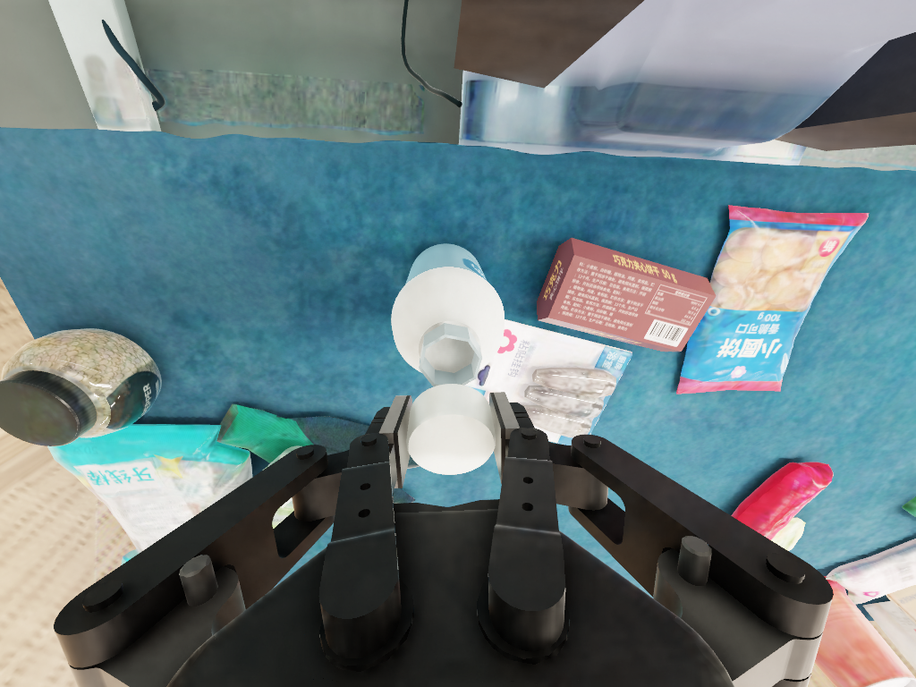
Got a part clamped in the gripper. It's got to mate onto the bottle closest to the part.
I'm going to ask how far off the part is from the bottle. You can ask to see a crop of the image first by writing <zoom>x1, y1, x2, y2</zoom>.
<zoom>370, 270, 550, 450</zoom>
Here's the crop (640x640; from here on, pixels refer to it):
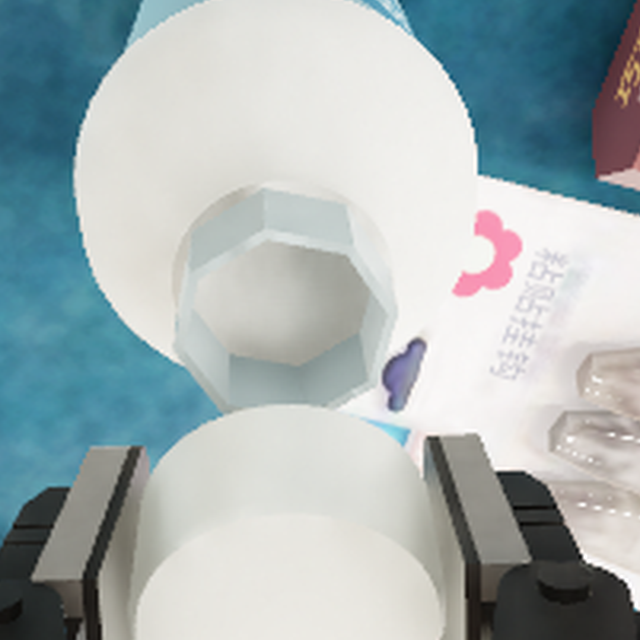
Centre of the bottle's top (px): (284, 332)
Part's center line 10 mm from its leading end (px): (287, 579)
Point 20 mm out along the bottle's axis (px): (289, 415)
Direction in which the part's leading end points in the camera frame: [-0.04, -0.51, 0.86]
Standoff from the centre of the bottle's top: 19.8 mm
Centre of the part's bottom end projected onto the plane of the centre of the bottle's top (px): (282, 430)
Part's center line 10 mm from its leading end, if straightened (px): (288, 574)
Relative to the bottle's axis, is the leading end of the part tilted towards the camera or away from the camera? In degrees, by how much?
5° towards
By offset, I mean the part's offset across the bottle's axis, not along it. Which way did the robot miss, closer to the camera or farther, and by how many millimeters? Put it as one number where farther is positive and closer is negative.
+15.5 mm
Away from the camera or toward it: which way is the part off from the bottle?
away
